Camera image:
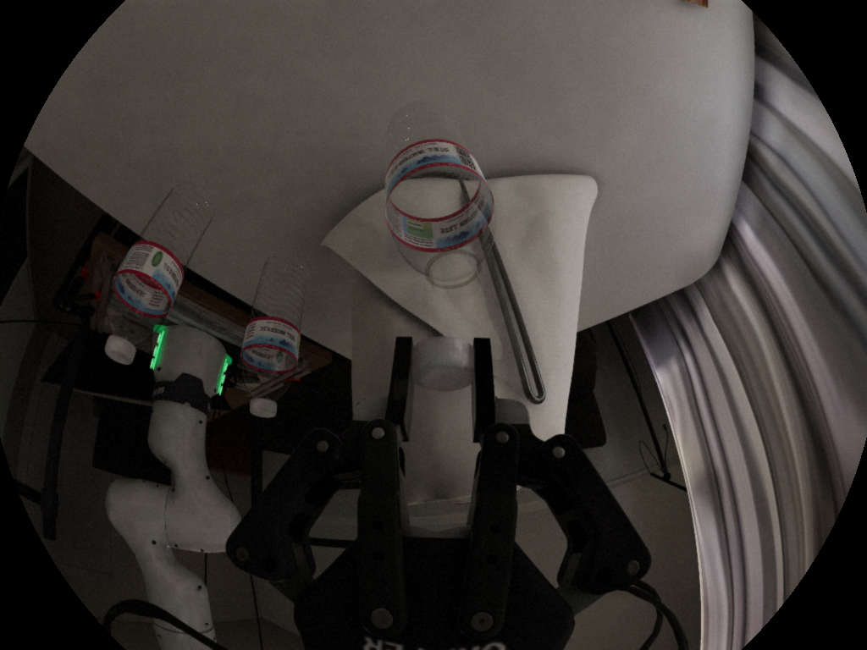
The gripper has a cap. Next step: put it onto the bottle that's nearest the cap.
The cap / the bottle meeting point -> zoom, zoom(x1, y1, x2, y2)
zoom(330, 220, 520, 410)
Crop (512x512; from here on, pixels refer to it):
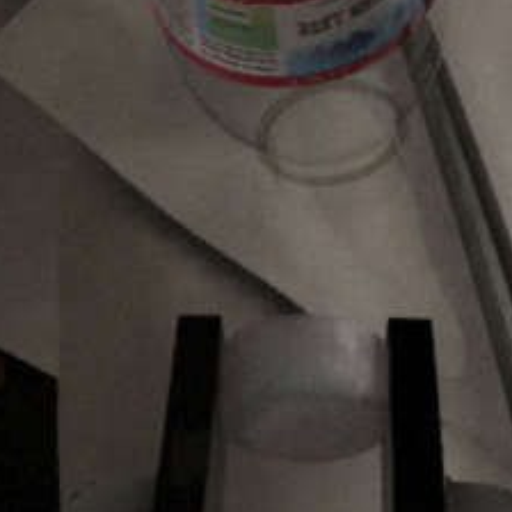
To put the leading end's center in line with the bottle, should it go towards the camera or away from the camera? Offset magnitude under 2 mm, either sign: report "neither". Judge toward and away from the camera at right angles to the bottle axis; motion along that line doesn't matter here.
Towards
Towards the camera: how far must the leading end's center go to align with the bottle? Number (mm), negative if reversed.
6.8
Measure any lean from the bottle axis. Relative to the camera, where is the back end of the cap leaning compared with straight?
Toward the camera
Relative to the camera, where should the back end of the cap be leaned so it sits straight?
Away from the camera
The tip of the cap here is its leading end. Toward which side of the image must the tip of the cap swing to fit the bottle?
Left
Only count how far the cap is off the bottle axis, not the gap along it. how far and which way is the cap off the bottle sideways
11.3 mm left
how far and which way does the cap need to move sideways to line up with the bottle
11.3 mm right
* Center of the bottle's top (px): (342, 181)
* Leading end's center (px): (305, 363)
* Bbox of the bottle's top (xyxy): [277, 136, 405, 220]
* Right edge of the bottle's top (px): (406, 170)
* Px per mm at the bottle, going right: 5.8
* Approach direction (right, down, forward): [-0.12, -0.84, 0.53]
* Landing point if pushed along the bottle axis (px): (283, 216)
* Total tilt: 10°
